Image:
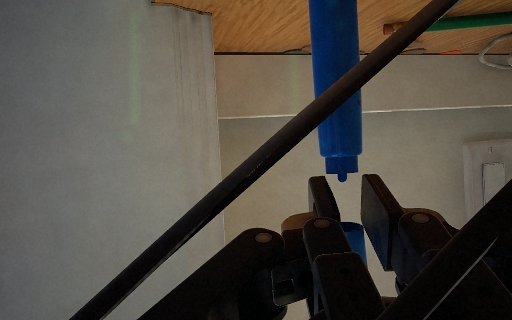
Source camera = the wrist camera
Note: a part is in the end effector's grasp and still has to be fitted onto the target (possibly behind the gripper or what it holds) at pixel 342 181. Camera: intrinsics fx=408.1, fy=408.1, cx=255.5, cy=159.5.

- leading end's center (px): (345, 226)
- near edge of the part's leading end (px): (345, 231)
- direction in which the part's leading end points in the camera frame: [-0.05, -0.99, -0.12]
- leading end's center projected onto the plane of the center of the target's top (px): (342, 179)
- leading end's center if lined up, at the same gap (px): (345, 230)
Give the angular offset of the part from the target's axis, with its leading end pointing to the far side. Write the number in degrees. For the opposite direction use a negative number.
-5.3
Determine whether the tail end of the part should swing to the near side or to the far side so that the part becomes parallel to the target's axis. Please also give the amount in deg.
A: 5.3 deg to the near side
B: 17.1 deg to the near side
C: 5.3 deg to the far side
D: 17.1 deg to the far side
A
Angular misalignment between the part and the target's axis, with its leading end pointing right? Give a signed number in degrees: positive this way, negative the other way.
1.5
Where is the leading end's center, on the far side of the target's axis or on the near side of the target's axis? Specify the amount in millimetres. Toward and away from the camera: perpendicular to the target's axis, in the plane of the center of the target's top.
Can't tell exactly from this view: probably between 2.0 mm to the far side and 21.0 mm to the far side. A closer look or another angle would help.
